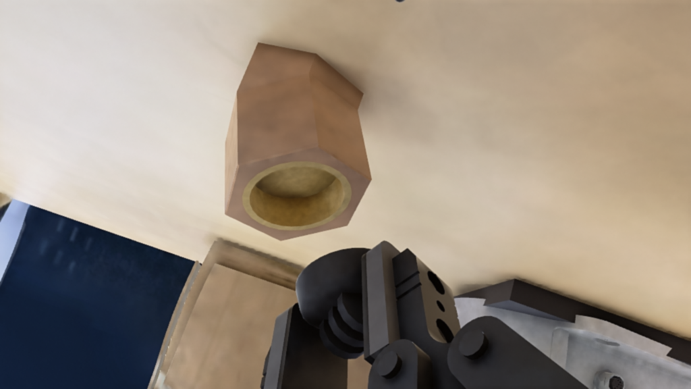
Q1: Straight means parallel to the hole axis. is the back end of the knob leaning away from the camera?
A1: no

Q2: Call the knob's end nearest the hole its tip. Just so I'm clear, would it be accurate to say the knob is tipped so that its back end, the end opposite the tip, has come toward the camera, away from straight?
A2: Yes

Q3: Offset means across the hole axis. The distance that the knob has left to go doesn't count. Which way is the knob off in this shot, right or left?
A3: It's off to the right.

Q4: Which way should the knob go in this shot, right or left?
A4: It should go left.

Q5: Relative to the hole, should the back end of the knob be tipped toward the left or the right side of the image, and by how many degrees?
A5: Toward the left side, 7 degrees

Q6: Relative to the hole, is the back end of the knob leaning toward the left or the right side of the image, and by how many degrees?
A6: Toward the right side, 7 degrees

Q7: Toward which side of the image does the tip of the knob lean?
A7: Left

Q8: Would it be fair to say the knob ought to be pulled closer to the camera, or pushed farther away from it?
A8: pushed
